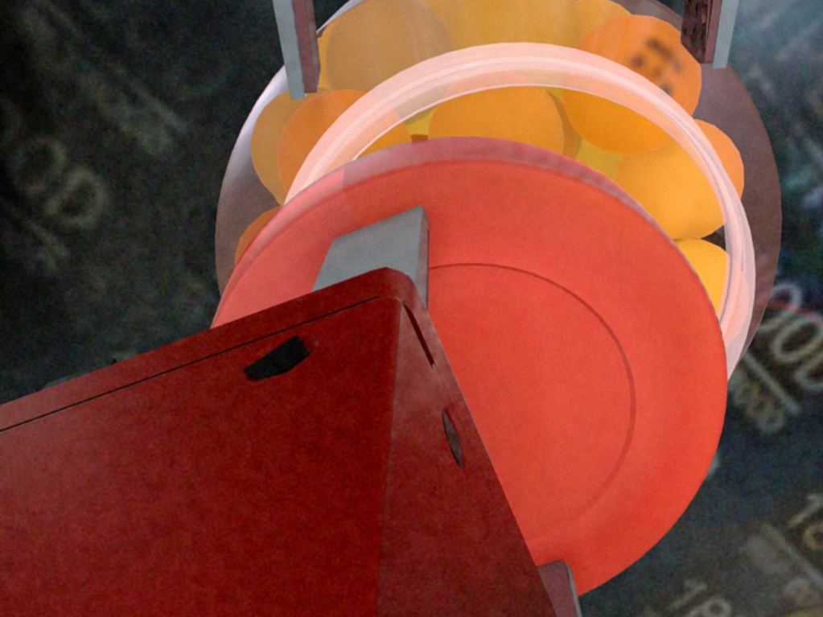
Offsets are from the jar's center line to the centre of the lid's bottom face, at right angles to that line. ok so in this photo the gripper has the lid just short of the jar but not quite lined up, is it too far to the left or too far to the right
too far to the left

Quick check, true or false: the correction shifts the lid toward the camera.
True

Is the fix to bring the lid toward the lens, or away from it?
Toward the lens, 11.7 mm.
